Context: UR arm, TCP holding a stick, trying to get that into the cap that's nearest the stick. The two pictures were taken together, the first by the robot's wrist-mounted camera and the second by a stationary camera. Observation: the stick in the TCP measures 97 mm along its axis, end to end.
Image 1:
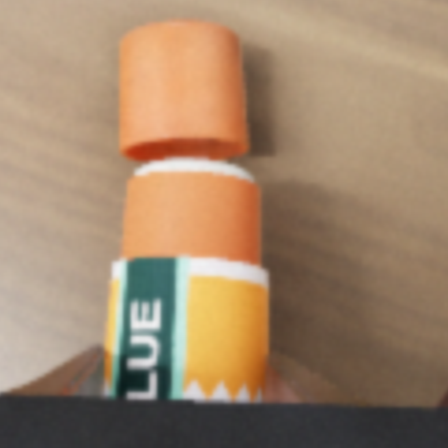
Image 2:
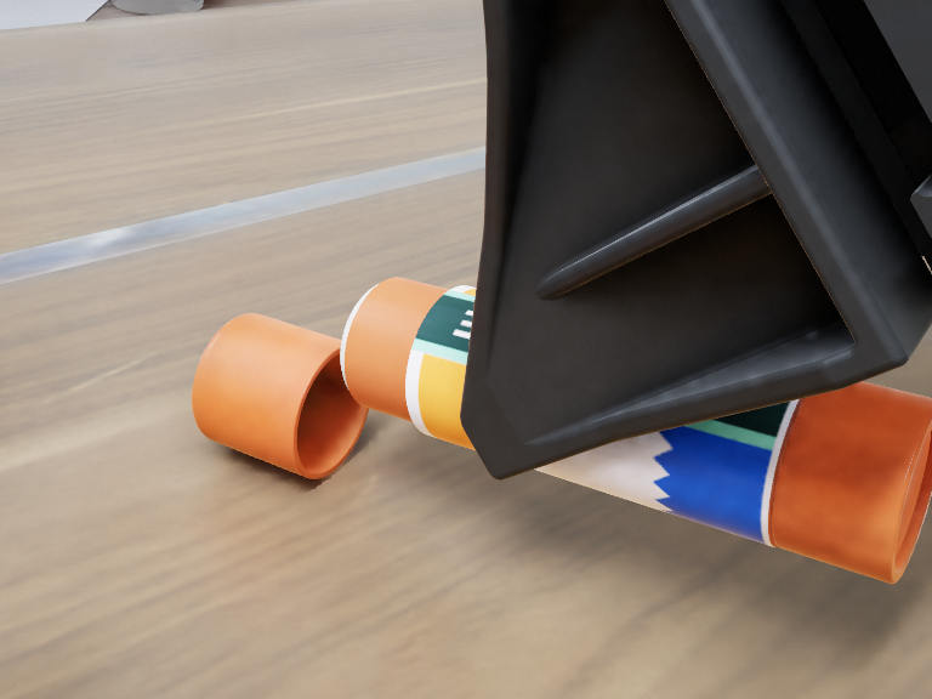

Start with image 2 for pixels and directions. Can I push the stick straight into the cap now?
Not yet. Swing the stick's rear end 7° away from the viewer, pivoting on its leading end. Move the stick 15.3 mm toward the bottom of the picture and 8.2 mm away from the viewer. Then push it straight in.
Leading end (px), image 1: (193, 174)
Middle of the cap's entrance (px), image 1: (184, 151)
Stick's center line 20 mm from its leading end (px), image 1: (189, 290)
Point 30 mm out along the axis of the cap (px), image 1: (189, 310)
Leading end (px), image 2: (375, 340)
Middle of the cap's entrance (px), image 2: (335, 412)
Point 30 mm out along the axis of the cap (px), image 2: (471, 460)
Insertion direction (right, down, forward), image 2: [-0.88, -0.27, 0.40]
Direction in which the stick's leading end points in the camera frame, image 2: [-0.84, -0.23, 0.50]
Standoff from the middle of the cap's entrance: 7.6 mm
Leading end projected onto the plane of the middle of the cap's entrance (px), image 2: (341, 329)
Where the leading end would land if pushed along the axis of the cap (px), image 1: (192, 133)
